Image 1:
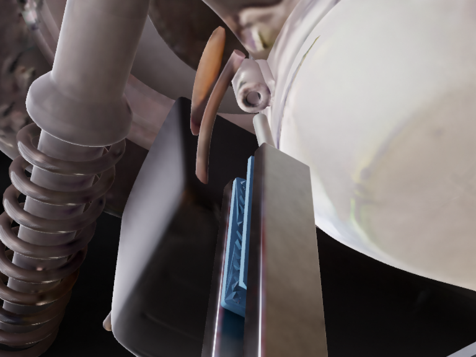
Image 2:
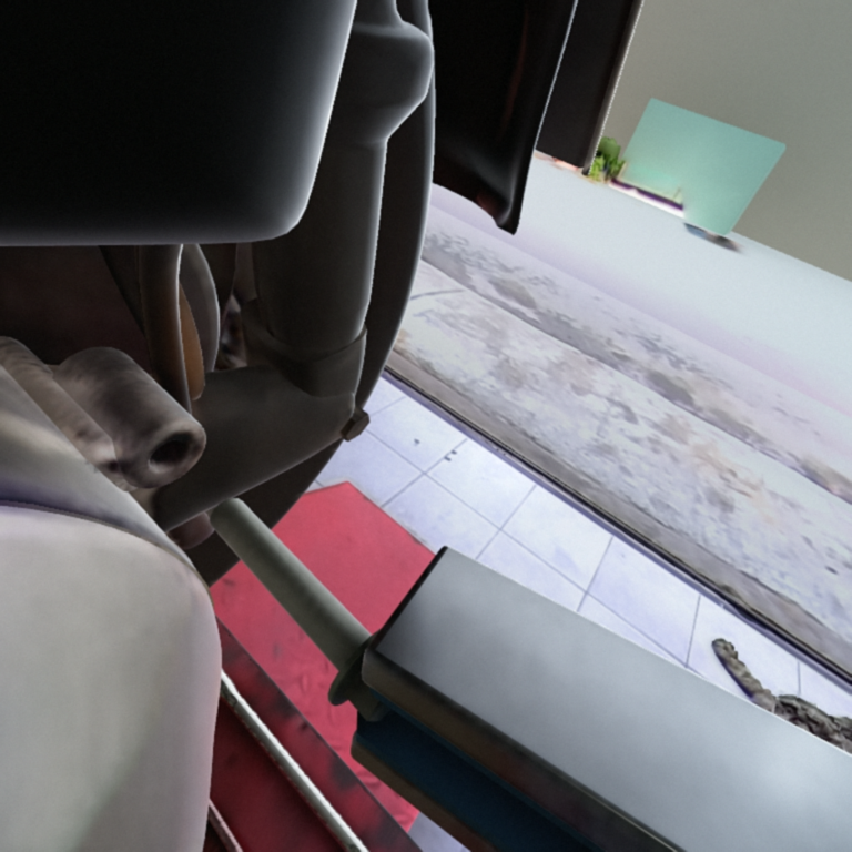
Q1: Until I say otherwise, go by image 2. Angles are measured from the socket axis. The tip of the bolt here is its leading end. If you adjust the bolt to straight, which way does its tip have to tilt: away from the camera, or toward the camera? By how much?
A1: Toward the camera, 7 degrees
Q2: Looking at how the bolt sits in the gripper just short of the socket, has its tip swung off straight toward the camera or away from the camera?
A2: Its tip has swung 7° away from the camera.
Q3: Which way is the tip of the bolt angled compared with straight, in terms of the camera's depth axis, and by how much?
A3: Away from the camera, 7°
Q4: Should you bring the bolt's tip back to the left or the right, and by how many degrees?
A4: The left, 2°
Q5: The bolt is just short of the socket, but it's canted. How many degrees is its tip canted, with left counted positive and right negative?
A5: -2°
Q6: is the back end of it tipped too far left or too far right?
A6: left
